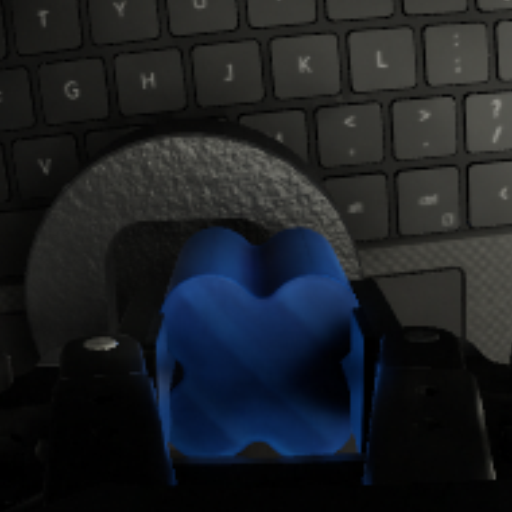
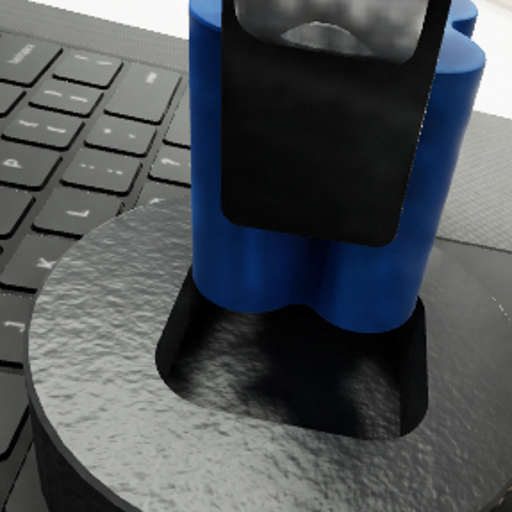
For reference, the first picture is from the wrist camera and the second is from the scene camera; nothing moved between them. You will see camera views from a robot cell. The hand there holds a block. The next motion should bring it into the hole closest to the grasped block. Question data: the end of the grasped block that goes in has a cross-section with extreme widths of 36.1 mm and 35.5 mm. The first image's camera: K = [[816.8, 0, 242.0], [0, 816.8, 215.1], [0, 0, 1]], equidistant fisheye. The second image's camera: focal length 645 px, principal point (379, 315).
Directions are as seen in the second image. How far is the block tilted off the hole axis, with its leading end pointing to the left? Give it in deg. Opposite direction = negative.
-5
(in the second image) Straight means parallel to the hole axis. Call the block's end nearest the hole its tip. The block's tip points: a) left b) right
b
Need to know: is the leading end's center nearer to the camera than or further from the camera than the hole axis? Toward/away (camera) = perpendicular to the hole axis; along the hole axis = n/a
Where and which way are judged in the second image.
Further
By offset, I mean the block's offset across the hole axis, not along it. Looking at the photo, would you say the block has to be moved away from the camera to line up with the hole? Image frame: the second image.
No
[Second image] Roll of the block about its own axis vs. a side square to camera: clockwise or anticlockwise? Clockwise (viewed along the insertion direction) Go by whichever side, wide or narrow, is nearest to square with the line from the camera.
Clockwise
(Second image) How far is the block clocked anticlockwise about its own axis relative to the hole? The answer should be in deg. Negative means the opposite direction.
-1
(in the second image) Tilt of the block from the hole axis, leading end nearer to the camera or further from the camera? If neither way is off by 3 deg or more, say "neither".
neither
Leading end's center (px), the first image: (256, 305)
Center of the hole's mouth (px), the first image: (193, 304)
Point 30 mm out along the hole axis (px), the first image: (189, 360)
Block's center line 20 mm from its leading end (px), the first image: (258, 333)
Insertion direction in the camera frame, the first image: [-0.03, -0.26, 0.97]
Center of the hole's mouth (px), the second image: (305, 326)
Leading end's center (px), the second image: (313, 253)
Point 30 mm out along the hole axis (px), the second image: (347, 160)
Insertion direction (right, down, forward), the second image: [-0.26, 0.73, 0.64]
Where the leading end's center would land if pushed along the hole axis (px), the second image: (309, 271)
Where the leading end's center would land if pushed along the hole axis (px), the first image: (255, 298)
